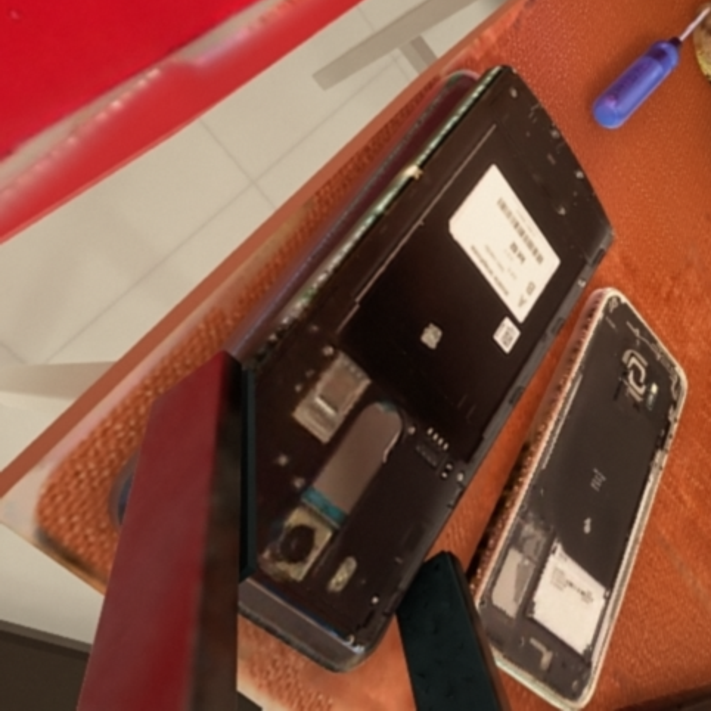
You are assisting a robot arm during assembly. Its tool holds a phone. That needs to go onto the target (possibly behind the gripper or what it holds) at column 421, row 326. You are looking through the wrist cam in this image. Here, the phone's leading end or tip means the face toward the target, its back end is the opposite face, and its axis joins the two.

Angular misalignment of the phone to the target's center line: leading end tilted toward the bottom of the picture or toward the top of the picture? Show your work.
Leading end at (428, 325)
10 mm back along its center line: (450, 328)
If it were straight, that would be at (450, 323)
The difference has a component of 5.3 px toward the bottom of the picture
At about 3.66 px/mm, that's 5.3 / 3.66 = 1.4 mm
Its back end leans asin(1.4 / 10) = 8° that way, so its leading end points toward the top of the picture
Final answer: up
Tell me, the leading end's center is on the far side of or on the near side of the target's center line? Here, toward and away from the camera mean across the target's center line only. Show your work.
Leading end at (428, 325), target at (421, 326)
Gap along the axis ≈ 12.6 mm
Pushed straight on, it lands at (402, 327)
Its miss has a component of 19.7 px to the near side
Scale that way ≈ 2.64 px/mm
Offset = 19.7 / 2.64 = 7.5 mm
Final answer: near side
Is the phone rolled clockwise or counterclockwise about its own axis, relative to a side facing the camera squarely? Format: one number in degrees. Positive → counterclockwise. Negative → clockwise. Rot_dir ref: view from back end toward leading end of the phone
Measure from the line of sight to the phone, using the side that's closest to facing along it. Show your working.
Across its leading end, its midline runs from (249, 576) to (551, 151)
Square to the camera, that would run from (383, 604) to (468, 73)
So it's rolled about 33° clockwise
Final answer: -33
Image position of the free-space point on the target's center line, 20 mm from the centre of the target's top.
(464, 322)
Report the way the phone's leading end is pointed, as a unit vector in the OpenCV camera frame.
[-0.67, 0.00, 0.75]
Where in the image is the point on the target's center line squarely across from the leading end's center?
(447, 324)
